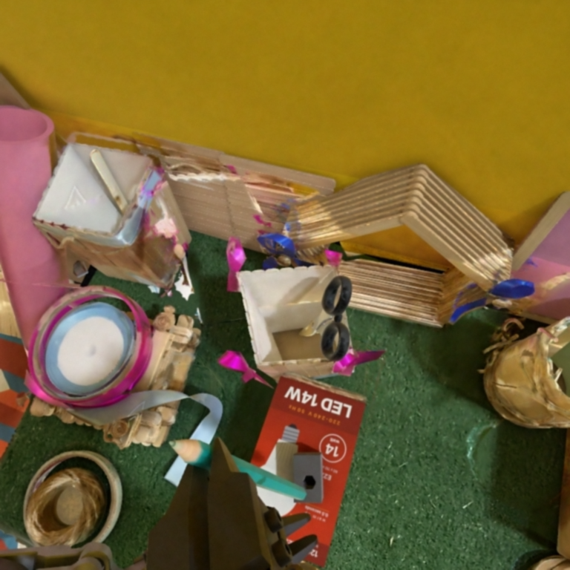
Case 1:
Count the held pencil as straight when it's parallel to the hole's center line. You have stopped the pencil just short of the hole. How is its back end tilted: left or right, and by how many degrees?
Left, 7°
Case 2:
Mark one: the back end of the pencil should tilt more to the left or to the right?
right
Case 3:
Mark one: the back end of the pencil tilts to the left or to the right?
left
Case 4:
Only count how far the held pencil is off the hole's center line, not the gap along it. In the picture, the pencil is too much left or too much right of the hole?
Too much left
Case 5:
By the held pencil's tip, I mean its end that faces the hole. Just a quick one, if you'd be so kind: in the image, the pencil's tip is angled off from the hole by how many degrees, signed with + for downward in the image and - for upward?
+12°
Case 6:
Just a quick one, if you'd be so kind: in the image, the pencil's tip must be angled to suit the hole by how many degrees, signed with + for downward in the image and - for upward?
-12°
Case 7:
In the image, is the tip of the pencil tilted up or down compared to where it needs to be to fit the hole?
down
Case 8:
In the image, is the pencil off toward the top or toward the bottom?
Bottom
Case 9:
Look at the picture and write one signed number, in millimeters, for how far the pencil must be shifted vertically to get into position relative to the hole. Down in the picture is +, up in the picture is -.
-2.9 mm
